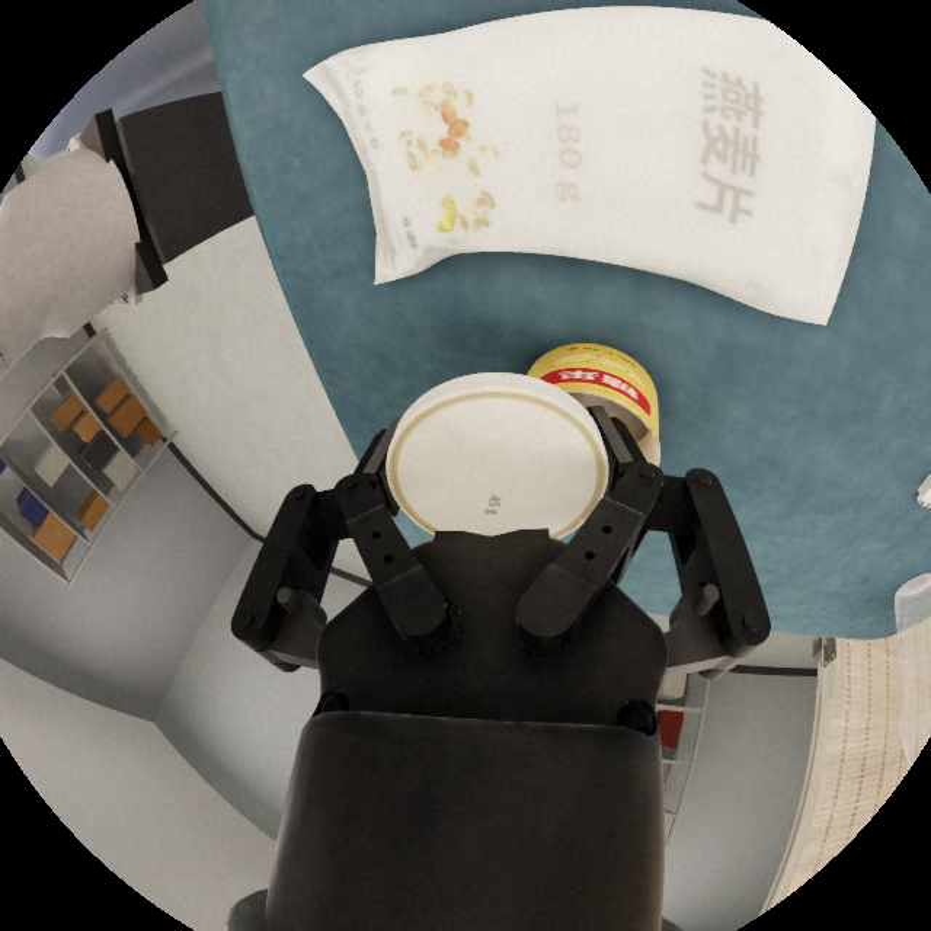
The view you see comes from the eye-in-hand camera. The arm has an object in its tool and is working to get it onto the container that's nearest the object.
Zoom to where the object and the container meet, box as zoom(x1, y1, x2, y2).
zoom(280, 150, 710, 580)
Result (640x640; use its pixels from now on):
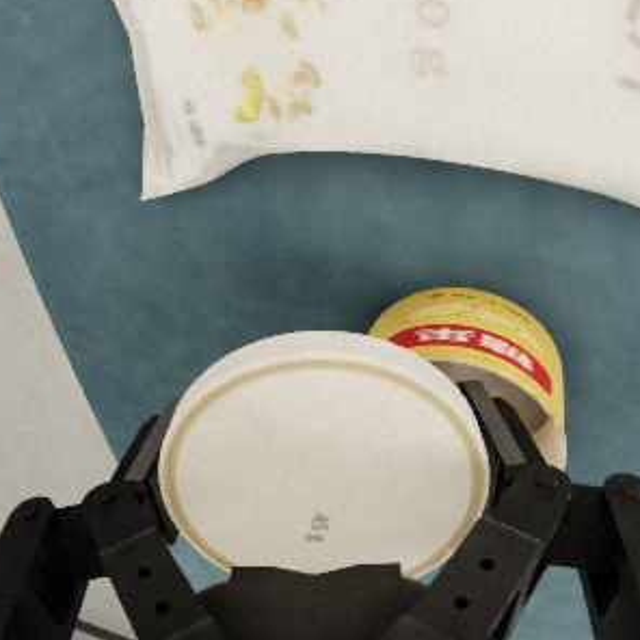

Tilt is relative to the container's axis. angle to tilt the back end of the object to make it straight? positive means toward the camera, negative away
-11°

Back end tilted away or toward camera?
toward

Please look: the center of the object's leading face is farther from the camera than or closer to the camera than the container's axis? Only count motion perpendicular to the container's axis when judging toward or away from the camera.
Closer

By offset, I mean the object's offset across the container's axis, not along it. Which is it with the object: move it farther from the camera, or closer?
Move it farther from the camera, 18.6 mm.

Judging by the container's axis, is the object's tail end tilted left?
No

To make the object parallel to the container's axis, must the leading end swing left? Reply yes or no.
No

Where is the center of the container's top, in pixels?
(447, 453)

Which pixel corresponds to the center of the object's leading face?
(324, 474)

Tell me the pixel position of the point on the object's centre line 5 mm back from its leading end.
(323, 488)

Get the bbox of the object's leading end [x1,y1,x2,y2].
[167, 330, 482, 572]

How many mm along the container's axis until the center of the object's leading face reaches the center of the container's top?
34.5 mm

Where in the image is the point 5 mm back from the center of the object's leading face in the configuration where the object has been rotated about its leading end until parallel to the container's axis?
(317, 490)
